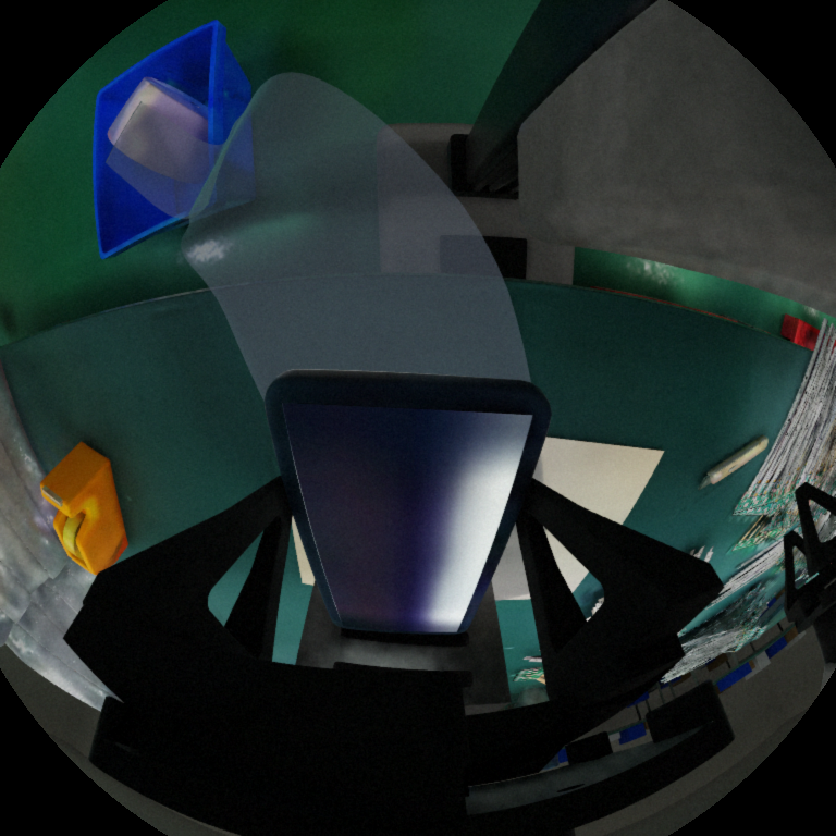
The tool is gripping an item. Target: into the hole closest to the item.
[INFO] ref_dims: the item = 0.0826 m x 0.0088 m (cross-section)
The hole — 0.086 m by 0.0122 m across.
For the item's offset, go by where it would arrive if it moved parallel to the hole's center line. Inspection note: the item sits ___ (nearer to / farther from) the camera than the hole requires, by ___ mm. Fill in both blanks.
Nearer to, 1.4 mm
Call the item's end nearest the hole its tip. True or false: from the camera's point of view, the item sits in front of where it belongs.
True
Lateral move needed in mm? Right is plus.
4.9 mm
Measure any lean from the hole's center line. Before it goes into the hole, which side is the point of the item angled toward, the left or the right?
It's angled toward the right.
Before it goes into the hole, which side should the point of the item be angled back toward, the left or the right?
It should be angled back toward the left.
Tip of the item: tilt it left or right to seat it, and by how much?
Left by 6°
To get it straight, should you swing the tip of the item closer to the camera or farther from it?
closer
